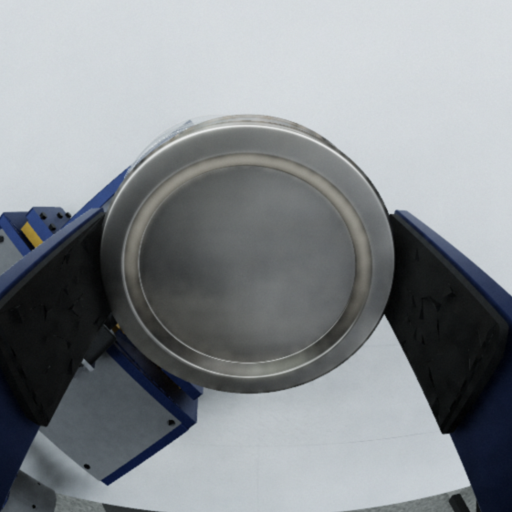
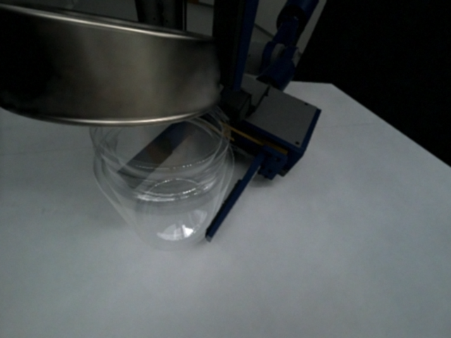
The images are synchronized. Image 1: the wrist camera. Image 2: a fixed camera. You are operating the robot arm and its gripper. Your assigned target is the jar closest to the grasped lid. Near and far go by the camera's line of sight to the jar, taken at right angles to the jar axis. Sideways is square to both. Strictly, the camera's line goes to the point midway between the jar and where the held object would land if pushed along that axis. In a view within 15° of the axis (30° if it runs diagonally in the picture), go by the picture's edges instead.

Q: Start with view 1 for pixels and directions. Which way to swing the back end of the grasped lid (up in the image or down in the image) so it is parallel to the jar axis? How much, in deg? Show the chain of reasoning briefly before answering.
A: Leading end at (248,250)
20 mm back along its center line: (246,283)
If it were straight, that would be at (247,267)
The difference has a component of 16.7 px down in the image
At about 4.34 px/mm, that's 16.7 / 4.34 = 3.8 mm
Its back end leans asin(3.8 / 20) = 11° that way, so its leading end points up in the image
=> Up, 11°
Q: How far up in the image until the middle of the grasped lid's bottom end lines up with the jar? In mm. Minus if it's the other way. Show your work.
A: Leading end at (248,250), jar at (207,218)
Gap along the axis ≈ 10.2 mm
Pushed straight on, it lands at (248,243)
Its miss has a component of 25.7 px down in the image
Scale that way ≈ 3.23 px/mm
Offset = 25.7 / 3.23 = 8.0 mm
=> 8.0
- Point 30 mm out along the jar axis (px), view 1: (190,231)
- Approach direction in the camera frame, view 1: [0.00, -0.29, 0.96]
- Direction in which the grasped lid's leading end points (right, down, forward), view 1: [0.01, -0.47, 0.88]
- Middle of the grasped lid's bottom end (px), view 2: (132,87)
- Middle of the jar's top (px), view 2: (168,118)
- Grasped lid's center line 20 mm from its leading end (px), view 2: (118,21)
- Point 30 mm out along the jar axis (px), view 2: (161,38)
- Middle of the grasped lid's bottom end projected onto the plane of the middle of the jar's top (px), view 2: (138,109)
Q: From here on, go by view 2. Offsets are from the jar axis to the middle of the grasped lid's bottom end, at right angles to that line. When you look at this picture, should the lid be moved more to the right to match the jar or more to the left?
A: right
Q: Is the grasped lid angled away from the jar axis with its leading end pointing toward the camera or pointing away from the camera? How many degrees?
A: Toward, 11°
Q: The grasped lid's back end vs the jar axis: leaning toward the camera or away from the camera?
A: Away
